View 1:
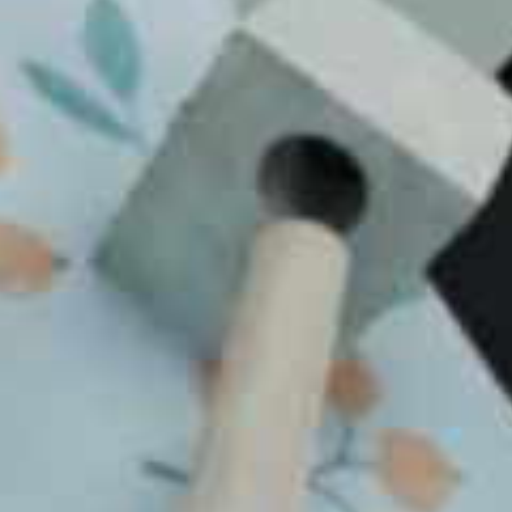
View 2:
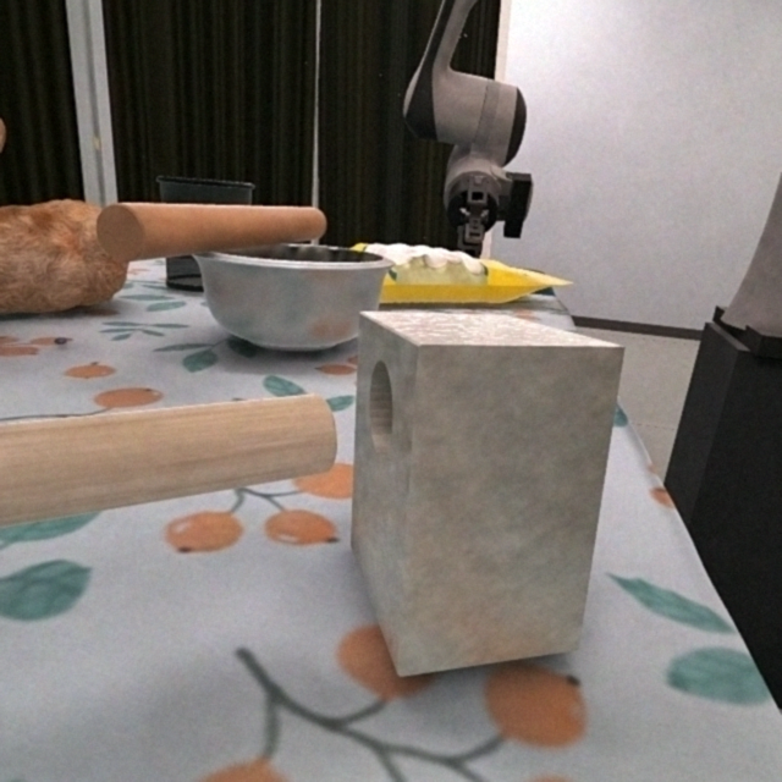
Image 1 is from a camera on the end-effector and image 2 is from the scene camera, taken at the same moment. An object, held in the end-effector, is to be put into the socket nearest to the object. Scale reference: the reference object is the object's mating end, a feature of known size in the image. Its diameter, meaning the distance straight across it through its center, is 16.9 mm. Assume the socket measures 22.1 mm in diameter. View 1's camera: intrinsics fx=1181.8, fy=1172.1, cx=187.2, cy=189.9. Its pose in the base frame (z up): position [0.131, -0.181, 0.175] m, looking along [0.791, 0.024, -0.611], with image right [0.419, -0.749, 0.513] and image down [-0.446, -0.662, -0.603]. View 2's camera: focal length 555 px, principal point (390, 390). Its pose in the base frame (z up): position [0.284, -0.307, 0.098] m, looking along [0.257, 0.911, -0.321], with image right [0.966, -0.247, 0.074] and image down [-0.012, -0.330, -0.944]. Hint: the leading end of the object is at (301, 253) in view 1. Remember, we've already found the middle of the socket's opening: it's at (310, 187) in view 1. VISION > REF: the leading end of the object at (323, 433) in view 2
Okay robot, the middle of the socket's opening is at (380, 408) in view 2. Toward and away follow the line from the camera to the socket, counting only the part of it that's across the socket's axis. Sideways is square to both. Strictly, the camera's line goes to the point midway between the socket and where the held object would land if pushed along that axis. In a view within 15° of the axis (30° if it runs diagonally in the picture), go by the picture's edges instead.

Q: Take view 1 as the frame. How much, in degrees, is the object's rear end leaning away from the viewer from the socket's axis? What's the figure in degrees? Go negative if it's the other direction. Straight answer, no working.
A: 1
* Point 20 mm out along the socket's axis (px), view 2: (291, 410)
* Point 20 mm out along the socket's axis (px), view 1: (272, 238)
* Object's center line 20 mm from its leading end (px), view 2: (228, 445)
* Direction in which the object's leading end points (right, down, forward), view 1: [0.22, -0.59, 0.78]
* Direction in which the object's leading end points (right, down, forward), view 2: [0.87, -0.09, 0.48]
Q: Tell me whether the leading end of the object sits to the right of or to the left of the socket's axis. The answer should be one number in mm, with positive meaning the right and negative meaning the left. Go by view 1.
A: 6
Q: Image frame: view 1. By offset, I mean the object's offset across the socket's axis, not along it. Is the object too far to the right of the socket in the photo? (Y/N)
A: Y
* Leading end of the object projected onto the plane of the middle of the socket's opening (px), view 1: (326, 218)
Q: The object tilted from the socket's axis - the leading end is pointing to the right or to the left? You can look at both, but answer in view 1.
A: Left
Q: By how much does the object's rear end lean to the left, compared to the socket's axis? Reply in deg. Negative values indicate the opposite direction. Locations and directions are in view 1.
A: -14
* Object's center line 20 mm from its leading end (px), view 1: (283, 329)
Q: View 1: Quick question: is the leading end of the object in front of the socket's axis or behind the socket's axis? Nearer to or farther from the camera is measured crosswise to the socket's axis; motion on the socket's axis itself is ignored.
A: Behind
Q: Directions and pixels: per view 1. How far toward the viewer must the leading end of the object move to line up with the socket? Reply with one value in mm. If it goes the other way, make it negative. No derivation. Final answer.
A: 4
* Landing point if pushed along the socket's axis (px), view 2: (385, 431)
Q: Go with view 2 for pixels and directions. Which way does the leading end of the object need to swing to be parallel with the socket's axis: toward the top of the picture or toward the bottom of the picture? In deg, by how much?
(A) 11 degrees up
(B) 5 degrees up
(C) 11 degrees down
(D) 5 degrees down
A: D
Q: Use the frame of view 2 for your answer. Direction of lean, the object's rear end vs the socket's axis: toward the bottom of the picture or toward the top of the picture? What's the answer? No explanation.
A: Down
